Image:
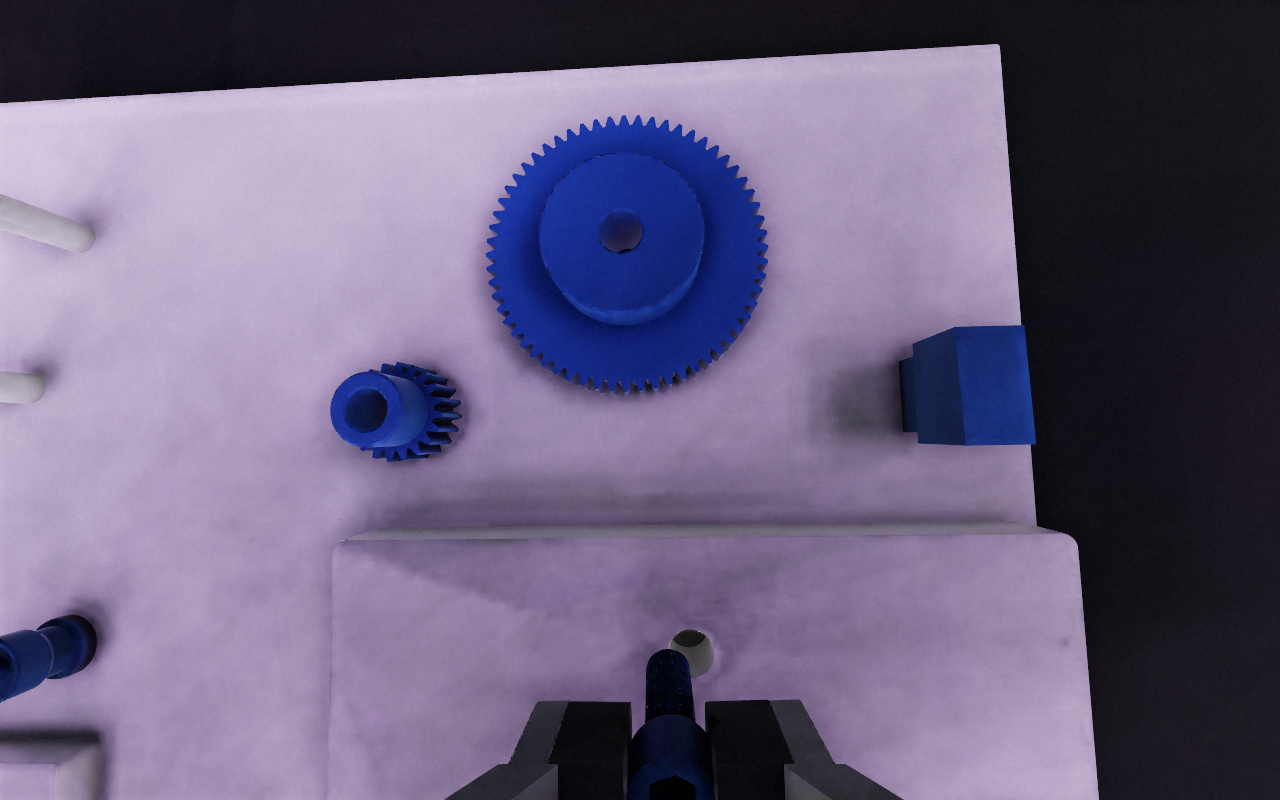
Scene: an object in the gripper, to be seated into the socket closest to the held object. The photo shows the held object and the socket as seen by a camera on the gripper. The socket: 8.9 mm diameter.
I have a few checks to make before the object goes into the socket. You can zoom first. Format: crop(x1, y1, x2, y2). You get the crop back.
crop(550, 530, 820, 800)
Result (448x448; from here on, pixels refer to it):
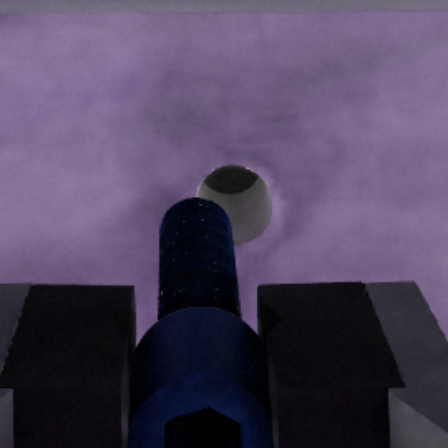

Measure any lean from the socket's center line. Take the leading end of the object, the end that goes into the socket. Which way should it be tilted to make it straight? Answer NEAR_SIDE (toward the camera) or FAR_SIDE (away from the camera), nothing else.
FAR_SIDE

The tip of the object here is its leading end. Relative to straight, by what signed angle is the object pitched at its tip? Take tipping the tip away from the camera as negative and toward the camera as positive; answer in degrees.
+10°

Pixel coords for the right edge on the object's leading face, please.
(231, 226)

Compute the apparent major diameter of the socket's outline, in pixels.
78 px

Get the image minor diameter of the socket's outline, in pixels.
74 px

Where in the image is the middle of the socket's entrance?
(233, 204)

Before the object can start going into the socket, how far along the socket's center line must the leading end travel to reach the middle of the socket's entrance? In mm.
5.1 mm

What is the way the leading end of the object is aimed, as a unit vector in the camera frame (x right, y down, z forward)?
[0.04, -0.11, 0.99]

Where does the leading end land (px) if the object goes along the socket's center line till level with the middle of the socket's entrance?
(195, 208)

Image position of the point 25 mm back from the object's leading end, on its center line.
(200, 421)

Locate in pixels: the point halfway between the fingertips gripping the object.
(197, 351)

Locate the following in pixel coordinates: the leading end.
(195, 227)

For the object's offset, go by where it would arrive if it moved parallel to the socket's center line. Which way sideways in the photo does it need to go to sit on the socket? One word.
right

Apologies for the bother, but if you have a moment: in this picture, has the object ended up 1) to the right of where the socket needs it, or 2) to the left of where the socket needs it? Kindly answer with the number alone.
2

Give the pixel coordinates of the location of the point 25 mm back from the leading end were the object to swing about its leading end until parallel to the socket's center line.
(196, 369)
